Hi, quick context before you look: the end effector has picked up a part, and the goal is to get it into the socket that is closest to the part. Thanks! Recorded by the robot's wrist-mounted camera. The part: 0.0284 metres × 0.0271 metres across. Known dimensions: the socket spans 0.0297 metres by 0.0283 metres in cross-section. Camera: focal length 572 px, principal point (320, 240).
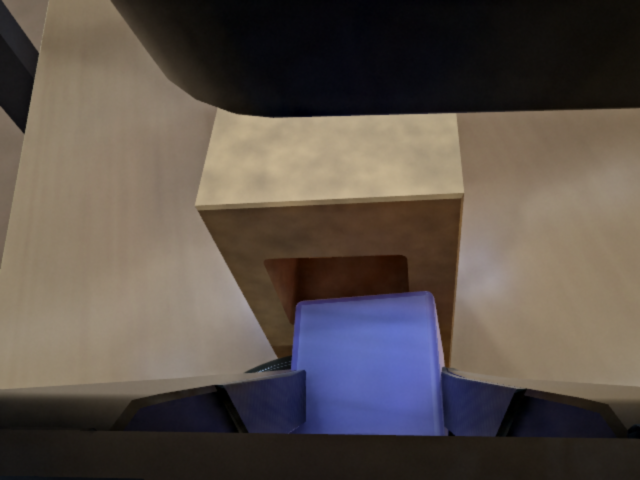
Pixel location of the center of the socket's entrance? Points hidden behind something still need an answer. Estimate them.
(342, 294)

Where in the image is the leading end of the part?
(374, 326)

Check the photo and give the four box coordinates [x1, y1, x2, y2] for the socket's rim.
[261, 254, 411, 325]

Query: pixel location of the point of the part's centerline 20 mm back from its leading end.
(374, 420)

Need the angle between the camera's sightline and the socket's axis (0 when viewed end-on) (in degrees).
61.2°

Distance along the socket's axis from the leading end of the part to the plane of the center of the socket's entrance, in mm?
5.7 mm

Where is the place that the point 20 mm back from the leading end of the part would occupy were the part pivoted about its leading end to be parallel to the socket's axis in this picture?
(372, 421)

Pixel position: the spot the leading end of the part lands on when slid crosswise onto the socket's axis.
(341, 318)

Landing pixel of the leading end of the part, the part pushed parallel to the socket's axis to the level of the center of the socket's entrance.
(374, 302)

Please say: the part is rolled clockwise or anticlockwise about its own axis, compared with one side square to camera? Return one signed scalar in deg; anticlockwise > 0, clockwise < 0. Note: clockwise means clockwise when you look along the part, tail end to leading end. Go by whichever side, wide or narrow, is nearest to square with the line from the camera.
9.2

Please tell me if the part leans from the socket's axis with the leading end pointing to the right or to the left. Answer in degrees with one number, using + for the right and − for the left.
-1.0

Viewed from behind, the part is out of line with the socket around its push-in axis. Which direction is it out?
Counterclockwise

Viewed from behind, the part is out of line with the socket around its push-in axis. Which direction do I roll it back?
Clockwise

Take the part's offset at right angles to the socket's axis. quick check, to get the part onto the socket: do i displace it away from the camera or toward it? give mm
toward the camera, 3.3 mm

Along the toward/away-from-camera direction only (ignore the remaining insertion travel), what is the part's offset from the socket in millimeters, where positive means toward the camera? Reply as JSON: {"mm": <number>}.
{"mm": -3.3}

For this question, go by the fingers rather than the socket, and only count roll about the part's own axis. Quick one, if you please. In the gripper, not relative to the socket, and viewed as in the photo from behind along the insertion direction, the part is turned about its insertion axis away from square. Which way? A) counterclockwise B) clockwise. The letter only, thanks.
A

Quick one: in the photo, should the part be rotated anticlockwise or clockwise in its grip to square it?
It should be rotated clockwise in its grip.

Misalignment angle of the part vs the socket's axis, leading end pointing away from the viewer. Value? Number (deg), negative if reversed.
1.3
